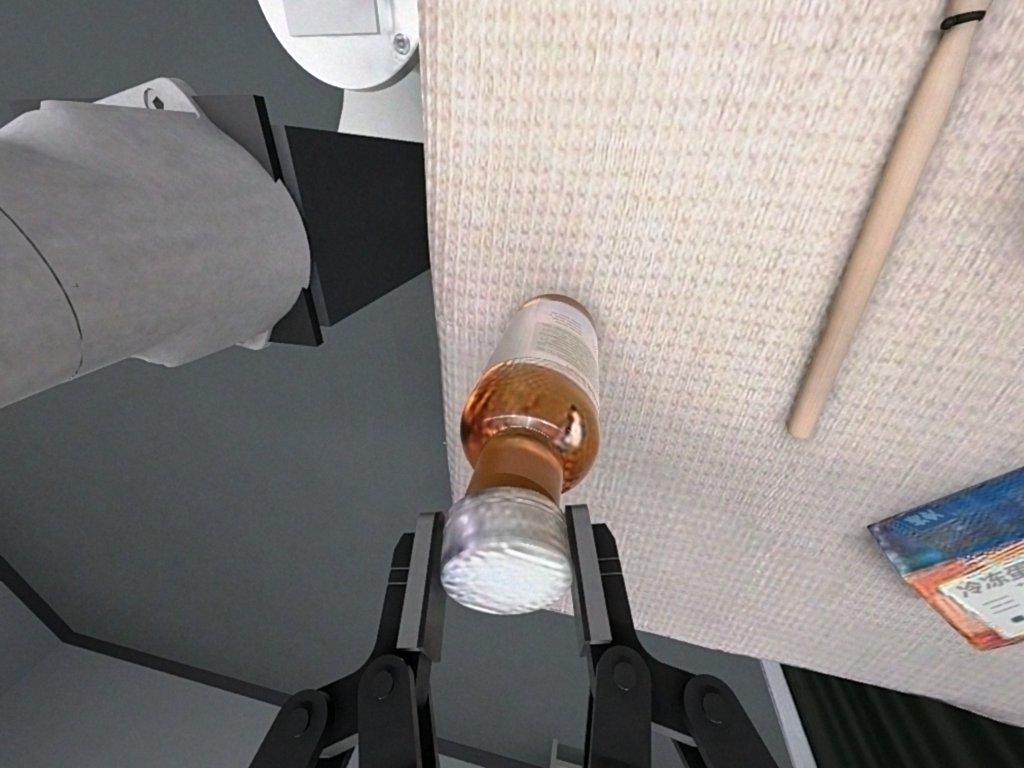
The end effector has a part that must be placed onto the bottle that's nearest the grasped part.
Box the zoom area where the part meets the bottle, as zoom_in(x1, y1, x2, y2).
zoom_in(440, 430, 620, 610)
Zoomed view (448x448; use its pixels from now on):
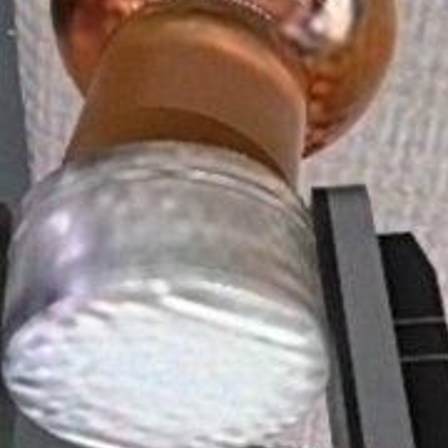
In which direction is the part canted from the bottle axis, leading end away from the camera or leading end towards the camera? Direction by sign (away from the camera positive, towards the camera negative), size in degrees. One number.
-2
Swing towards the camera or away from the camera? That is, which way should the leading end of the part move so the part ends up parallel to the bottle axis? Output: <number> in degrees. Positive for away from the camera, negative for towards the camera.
2
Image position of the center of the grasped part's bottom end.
(163, 242)
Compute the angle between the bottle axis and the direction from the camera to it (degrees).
48
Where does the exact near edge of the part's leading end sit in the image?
(193, 141)
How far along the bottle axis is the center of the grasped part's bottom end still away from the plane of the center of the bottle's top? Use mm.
7.7 mm
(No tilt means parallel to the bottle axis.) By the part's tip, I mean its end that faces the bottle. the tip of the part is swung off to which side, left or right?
left
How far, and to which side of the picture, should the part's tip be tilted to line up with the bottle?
13° to the right
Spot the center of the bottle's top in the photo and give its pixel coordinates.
(175, 199)
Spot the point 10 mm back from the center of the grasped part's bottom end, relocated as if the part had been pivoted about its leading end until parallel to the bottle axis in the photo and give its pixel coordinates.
(146, 305)
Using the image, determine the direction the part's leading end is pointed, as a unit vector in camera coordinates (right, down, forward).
[0.00, -0.56, 0.83]
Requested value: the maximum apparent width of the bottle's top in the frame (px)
243
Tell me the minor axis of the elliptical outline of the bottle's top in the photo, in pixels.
169
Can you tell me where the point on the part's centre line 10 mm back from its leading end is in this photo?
(162, 311)
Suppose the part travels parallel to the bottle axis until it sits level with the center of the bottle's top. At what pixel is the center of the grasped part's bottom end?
(175, 199)
